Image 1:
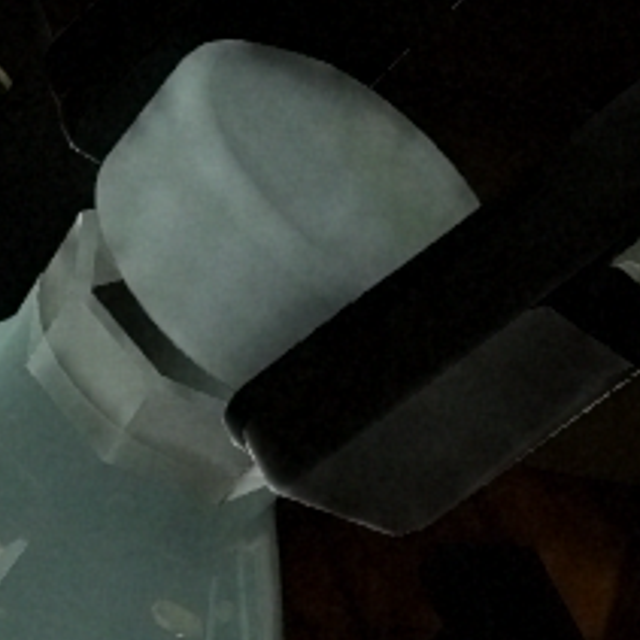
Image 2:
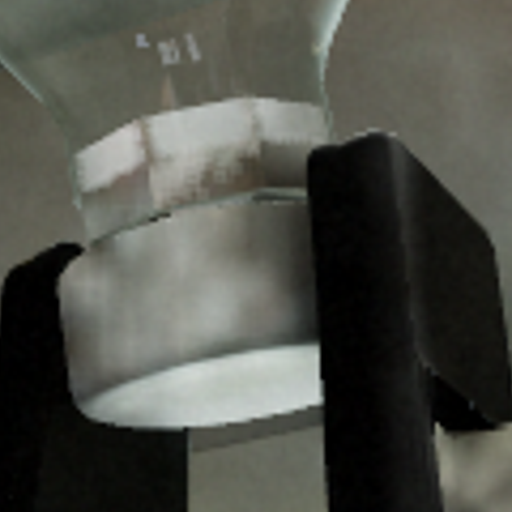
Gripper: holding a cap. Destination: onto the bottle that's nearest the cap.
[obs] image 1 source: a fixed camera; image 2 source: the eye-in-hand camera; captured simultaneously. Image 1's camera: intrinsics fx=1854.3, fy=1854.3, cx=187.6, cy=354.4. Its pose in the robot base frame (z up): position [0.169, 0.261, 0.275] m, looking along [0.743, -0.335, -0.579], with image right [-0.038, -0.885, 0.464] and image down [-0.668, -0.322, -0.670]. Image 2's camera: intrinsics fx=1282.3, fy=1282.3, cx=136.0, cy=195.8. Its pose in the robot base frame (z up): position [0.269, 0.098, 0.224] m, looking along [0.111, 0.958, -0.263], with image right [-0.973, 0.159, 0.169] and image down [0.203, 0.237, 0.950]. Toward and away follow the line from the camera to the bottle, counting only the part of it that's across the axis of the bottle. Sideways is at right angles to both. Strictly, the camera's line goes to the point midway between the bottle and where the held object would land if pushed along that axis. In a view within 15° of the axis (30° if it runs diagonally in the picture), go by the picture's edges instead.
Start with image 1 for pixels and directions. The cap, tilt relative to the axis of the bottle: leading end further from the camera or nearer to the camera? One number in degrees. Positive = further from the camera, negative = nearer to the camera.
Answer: -3

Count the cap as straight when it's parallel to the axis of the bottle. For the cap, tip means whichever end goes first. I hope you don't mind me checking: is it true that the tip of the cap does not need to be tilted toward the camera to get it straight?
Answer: Yes

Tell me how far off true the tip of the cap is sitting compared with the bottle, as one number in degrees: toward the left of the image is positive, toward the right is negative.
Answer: 5°

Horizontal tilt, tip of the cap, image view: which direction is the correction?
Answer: Right

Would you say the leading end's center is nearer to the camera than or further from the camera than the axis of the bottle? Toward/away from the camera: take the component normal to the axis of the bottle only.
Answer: Further
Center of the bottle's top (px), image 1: (215, 306)
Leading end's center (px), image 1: (261, 282)
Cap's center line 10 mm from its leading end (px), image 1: (341, 191)
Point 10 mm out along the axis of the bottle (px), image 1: (281, 211)
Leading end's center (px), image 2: (219, 262)
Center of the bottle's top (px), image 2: (215, 230)
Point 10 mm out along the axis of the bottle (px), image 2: (236, 336)
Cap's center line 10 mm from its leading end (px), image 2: (239, 369)
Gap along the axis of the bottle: 3.4 mm
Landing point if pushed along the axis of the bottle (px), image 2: (212, 225)
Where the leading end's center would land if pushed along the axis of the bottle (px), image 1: (239, 314)

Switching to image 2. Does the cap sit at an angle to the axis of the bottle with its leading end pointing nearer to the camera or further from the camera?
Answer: Further

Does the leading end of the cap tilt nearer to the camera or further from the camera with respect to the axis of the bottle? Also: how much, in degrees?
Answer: 6° further
